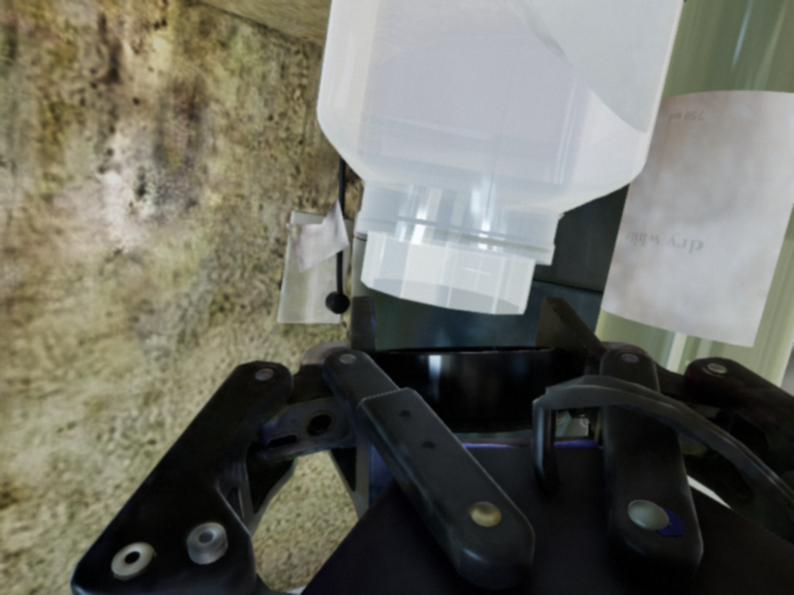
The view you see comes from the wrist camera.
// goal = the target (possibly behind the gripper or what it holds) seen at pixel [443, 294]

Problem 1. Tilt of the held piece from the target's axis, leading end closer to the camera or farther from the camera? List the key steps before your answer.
Leading end at [466, 349]
10 mm back along its center line: [467, 383]
If it were straight, that would be at [460, 381]
The difference has a component of 1.9 px closer to the camera
At about 0.97 px/mm, that's 1.9 / 0.97 = 2.0 mm
Its rear end leans asin(2.0 / 10) = 12° that way, so its leading end points farther from the camera
Answer: Farther

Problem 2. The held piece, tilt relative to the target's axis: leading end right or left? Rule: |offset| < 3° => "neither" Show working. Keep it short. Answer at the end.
Leading end at [466, 349]
10 mm back along its center line: [467, 383]
If it were straight, that would be at [460, 381]
The difference has a component of 7.2 px right
At about 3.42 px/mm, that's 7.2 / 3.42 = 2.1 mm
Its rear end leans asin(2.1 / 10) = 12° that way, so its leading end points left
Answer: Left

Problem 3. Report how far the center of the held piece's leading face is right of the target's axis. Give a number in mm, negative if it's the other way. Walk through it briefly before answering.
Leading end at [466, 349], target at [443, 294]
Gap along the axis ≈ 14.7 mm
Pushed straight on, it lands at [475, 300]
Its miss has a component of 33.4 px right
Scale that way ≈ 3.44 px/mm
Offset = 33.4 / 3.44 = 9.7 mm
Answer: +9.7

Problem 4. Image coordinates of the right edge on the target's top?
[527, 310]

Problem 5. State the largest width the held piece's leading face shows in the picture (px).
191

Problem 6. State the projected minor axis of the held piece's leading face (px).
6

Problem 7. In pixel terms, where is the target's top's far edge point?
[447, 285]

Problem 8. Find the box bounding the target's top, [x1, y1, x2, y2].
[362, 277, 526, 314]

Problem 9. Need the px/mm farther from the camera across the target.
0.5

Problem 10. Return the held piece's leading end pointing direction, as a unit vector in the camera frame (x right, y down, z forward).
[-0.02, -1.00, 0.07]
